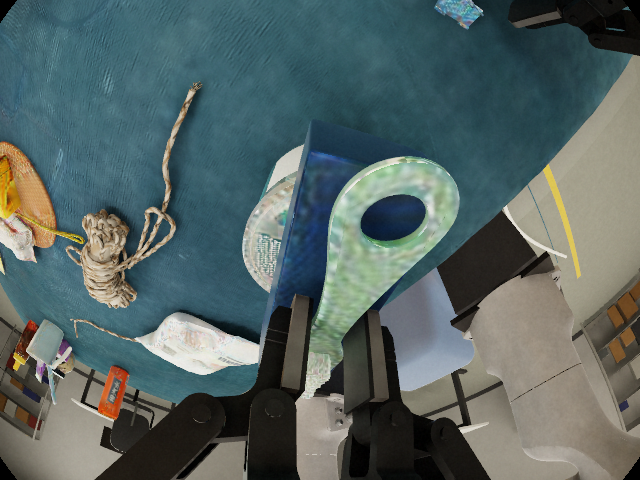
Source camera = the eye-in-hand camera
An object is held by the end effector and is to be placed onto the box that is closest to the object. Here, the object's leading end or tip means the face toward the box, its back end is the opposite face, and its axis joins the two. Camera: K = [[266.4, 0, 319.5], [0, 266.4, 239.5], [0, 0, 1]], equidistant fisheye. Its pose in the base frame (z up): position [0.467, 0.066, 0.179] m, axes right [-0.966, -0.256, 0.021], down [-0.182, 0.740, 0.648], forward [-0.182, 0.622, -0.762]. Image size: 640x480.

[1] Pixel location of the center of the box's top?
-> (325, 315)
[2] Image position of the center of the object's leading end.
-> (323, 328)
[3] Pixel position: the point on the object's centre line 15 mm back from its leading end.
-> (322, 361)
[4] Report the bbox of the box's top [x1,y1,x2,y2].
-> [258, 146, 461, 375]
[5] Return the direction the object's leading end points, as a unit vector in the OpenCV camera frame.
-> [0.02, -0.71, 0.70]
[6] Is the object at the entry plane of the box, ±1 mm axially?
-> no
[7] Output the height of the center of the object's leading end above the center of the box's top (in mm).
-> 14 mm
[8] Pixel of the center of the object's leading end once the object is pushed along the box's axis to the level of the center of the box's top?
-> (322, 302)
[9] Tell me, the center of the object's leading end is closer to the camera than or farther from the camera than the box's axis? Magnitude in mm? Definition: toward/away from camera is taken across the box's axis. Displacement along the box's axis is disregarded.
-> closer, 11 mm
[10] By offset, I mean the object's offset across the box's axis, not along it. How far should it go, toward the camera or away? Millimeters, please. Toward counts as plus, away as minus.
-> -11 mm
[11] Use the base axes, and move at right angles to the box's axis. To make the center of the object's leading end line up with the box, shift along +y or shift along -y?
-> +y
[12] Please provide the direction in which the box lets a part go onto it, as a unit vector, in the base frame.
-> [0.00, 0.00, -1.00]
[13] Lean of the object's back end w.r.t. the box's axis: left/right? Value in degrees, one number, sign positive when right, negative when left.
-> -2.7
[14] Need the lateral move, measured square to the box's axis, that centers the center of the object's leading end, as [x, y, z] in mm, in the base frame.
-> [-4.1, 10.0, 0.0]
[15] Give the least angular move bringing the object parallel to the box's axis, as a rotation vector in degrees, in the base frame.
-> [6, -1, 0]
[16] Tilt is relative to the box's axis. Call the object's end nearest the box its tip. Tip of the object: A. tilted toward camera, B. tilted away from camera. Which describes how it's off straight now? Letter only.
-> A
